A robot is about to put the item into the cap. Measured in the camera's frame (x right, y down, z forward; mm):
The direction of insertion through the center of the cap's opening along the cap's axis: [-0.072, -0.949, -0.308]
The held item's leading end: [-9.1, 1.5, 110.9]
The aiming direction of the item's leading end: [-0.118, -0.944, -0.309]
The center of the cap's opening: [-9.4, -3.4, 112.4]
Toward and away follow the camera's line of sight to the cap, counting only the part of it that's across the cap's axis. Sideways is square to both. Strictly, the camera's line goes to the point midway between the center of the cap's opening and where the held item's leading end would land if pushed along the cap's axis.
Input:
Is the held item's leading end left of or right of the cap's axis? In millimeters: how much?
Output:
0 mm
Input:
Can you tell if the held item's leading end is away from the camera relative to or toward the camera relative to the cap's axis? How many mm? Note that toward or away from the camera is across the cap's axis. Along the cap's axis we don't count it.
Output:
toward, 3 mm
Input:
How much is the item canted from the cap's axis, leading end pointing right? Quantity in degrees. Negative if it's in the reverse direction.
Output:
-3
